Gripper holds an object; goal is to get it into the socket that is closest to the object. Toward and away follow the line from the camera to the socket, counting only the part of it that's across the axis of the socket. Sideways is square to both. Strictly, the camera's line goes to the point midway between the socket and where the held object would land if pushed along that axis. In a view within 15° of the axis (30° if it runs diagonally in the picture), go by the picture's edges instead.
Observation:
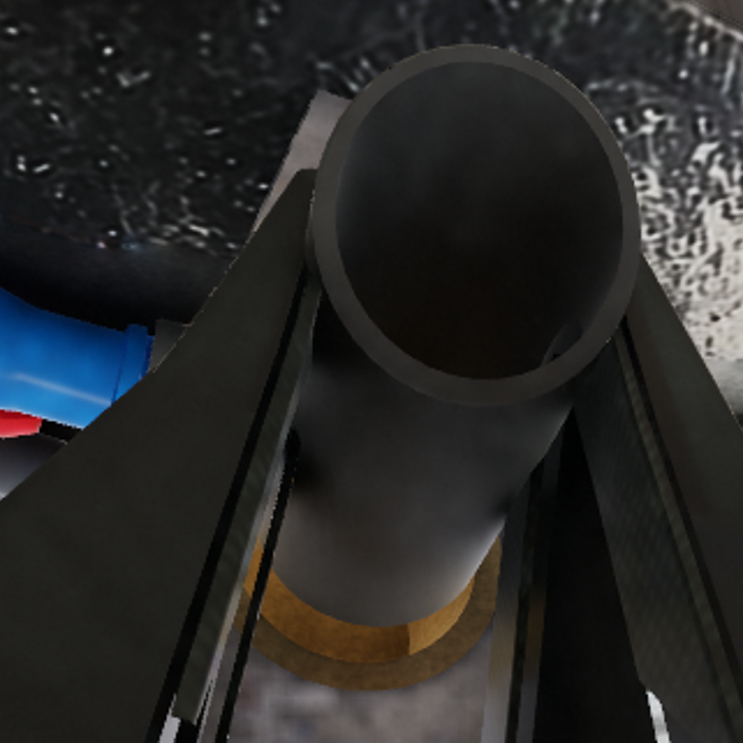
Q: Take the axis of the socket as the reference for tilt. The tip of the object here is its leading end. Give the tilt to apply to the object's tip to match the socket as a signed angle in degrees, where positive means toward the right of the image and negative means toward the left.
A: -4°
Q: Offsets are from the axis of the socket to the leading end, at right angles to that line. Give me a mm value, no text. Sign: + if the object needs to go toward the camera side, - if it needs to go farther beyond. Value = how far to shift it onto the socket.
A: 1.8
